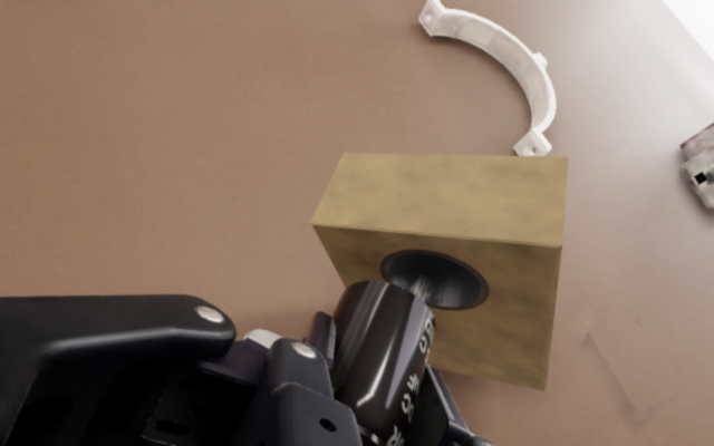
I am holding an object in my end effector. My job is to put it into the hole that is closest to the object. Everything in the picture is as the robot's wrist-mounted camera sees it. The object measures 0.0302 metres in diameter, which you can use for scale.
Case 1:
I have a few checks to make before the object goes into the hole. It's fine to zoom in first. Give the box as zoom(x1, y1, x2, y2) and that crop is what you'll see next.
zoom(220, 146, 520, 446)
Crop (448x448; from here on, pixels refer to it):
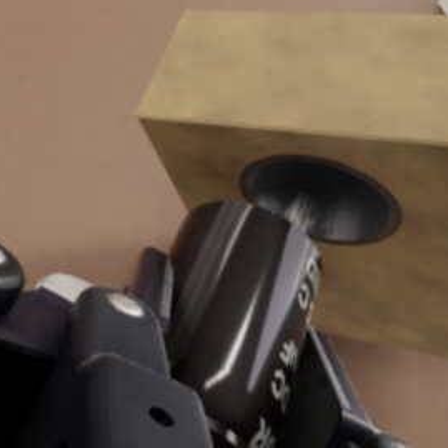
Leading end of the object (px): (250, 249)
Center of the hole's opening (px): (317, 203)
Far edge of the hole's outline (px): (306, 234)
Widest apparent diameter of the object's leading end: 148 px
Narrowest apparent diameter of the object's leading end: 87 px
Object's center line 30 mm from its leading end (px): (200, 382)
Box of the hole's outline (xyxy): [248, 160, 391, 240]
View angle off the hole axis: 60 degrees
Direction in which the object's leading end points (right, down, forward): [0.34, -0.63, 0.70]
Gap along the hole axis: 15 mm
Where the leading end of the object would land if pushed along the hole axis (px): (269, 188)

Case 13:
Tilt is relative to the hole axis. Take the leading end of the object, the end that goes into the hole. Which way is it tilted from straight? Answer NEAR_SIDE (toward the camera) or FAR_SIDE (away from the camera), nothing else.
FAR_SIDE

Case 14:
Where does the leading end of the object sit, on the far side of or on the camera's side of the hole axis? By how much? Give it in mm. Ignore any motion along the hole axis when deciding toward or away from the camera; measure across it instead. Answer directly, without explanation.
0 mm

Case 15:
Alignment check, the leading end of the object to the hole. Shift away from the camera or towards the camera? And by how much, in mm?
0 mm

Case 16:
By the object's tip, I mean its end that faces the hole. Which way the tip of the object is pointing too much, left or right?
It points too much to the right.
